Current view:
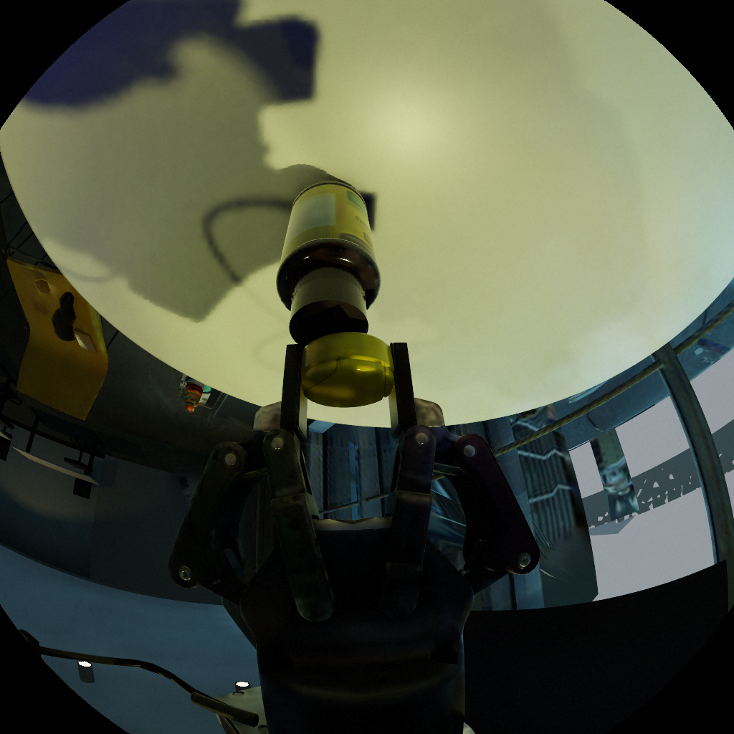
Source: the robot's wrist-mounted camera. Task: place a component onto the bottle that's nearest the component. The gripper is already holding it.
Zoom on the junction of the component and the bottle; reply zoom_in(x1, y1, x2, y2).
zoom_in(240, 230, 410, 400)
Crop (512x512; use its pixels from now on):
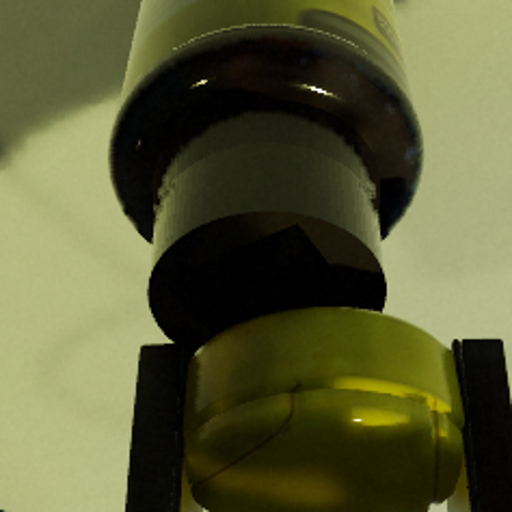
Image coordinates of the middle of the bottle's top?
(267, 300)
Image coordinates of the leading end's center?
(321, 386)
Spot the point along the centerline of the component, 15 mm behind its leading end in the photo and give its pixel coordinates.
(325, 480)
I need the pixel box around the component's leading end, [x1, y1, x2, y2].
[183, 306, 458, 448]
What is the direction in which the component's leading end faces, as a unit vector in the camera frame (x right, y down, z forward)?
[-0.07, -0.88, 0.48]
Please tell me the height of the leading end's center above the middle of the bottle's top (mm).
4.9 mm
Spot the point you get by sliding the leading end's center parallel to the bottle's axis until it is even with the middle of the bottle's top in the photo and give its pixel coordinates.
(320, 360)
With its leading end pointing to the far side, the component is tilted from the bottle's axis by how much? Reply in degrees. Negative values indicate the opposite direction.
-5
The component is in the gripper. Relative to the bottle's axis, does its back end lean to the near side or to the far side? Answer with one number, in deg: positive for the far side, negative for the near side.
5
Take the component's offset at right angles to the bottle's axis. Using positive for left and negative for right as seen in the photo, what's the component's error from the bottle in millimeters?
-7.4 mm
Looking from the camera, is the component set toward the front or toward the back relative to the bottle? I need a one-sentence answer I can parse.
It is set toward the back.
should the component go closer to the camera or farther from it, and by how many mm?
closer to the camera, 13.9 mm
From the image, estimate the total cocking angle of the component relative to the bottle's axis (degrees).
5 degrees
